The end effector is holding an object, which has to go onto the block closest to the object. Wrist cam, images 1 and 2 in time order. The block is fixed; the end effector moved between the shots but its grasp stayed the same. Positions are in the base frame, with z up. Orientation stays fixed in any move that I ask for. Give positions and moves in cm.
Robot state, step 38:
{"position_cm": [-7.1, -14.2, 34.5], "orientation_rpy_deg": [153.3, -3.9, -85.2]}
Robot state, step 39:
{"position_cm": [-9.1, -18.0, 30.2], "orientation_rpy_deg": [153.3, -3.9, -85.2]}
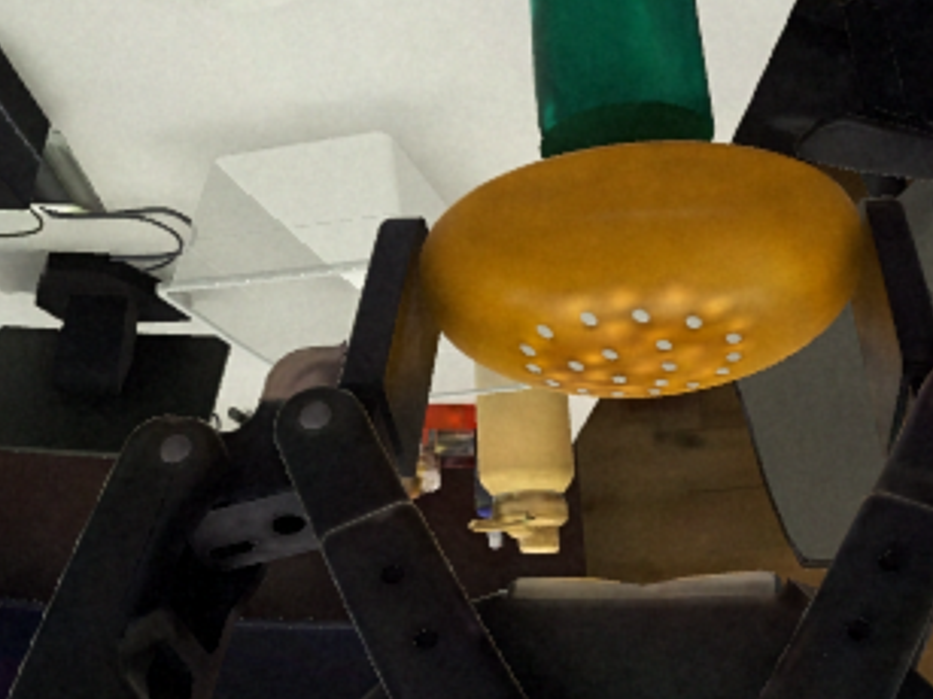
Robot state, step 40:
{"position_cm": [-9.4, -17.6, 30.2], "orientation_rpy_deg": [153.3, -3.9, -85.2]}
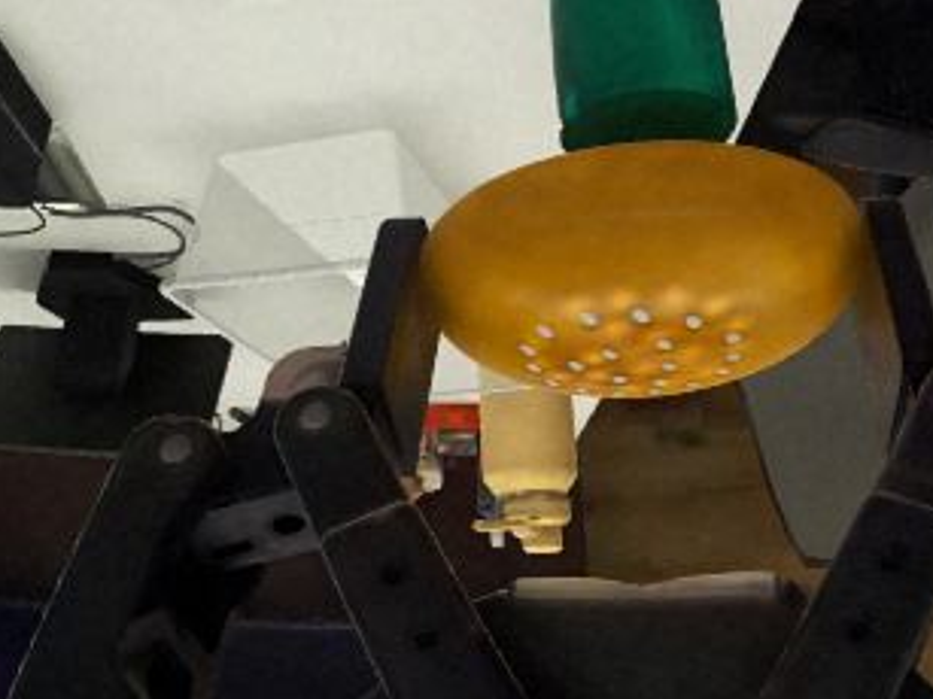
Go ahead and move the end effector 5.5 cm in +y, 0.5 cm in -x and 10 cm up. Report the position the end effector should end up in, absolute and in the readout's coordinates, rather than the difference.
[-9.9, -12.1, 40.2]
